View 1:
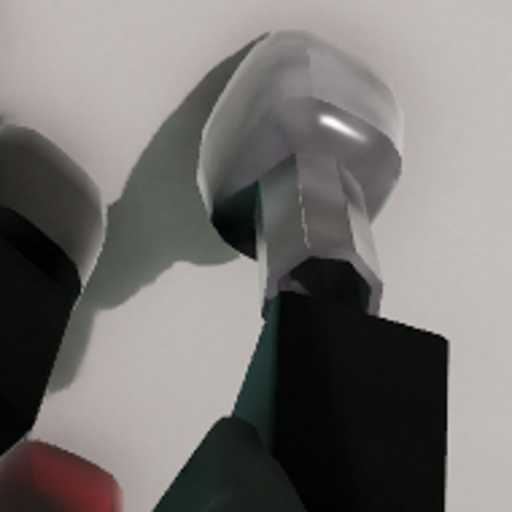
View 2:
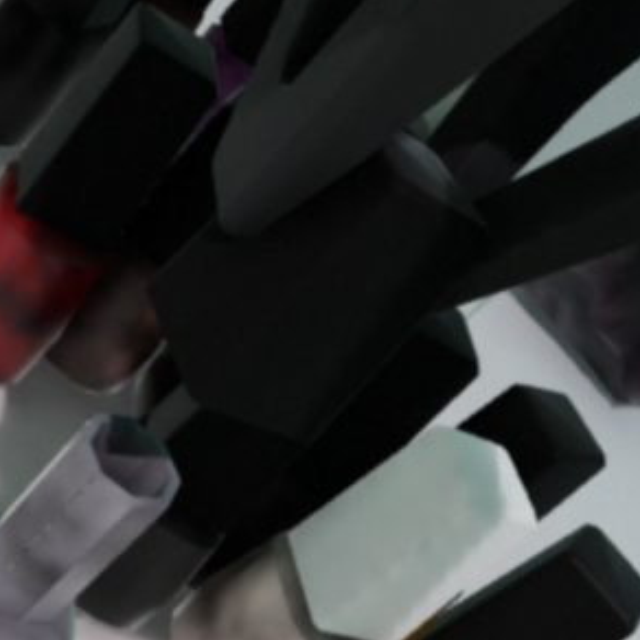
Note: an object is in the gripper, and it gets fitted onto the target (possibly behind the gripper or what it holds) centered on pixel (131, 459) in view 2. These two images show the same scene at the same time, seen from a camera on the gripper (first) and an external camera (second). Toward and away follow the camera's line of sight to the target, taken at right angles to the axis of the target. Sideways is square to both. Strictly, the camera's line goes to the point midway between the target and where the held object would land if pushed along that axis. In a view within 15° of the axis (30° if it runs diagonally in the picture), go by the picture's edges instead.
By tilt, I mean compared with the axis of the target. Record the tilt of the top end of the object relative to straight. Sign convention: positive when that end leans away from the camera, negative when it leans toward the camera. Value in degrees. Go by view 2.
6°
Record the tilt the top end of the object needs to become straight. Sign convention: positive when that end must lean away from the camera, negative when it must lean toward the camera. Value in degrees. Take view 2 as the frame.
-6°
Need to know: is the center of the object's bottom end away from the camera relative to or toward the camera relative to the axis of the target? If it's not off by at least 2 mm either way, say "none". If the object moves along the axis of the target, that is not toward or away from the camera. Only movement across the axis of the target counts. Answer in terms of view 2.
none
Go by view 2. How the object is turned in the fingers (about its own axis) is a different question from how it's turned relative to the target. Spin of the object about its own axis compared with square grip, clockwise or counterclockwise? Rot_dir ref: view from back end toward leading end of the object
Counterclockwise
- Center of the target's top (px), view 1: (322, 300)
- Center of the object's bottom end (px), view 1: (337, 387)
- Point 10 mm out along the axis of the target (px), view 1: (328, 343)
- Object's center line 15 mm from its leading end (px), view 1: (334, 478)
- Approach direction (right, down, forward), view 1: [-0.09, -0.29, 0.95]
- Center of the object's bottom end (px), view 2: (228, 363)
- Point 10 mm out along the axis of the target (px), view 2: (177, 412)
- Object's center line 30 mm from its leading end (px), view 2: (413, 171)
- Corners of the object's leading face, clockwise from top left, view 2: (141, 280), (259, 331), (314, 446), (191, 402)
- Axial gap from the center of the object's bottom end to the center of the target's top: 20.0 mm
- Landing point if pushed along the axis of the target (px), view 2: (132, 463)
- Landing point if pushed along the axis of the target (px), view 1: (323, 296)
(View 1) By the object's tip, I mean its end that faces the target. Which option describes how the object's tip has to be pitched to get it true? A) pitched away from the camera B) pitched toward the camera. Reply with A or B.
A
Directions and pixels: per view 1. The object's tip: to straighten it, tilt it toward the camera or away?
Away, by 2°.
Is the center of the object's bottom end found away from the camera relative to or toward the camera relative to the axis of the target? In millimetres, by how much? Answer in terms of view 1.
Toward, 0.5 mm
